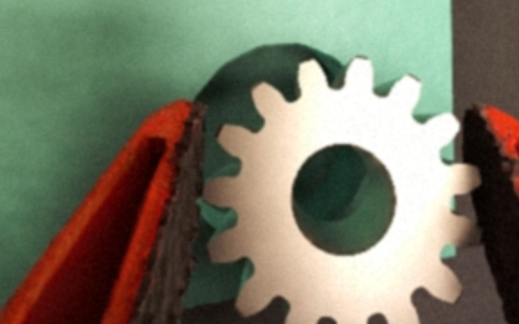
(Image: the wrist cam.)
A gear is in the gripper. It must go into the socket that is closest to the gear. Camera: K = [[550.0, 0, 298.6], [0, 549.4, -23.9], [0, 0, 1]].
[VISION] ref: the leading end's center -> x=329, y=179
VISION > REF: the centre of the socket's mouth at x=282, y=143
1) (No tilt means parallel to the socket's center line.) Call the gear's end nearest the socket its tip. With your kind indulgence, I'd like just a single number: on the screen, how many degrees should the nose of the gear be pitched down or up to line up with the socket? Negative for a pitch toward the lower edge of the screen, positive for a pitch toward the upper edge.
+13°
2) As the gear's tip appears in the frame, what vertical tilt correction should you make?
Tip tilted up
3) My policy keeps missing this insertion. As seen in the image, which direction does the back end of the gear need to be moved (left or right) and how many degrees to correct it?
Right, 17 degrees
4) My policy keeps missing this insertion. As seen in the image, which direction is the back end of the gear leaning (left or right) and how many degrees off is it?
Left, 17 degrees
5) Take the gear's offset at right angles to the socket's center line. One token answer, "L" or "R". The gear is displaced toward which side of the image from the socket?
R
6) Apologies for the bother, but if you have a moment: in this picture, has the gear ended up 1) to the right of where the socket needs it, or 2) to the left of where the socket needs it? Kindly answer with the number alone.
1
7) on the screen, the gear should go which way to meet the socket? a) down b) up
b
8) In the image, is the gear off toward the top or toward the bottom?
Bottom
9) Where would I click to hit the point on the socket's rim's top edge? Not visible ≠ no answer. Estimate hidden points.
x=282, y=42
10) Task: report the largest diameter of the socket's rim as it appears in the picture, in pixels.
208 px
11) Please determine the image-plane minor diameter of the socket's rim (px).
186 px
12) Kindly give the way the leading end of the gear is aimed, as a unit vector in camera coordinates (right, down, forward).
[-0.03, 0.25, 0.97]
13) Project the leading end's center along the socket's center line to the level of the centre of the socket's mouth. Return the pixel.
x=304, y=159
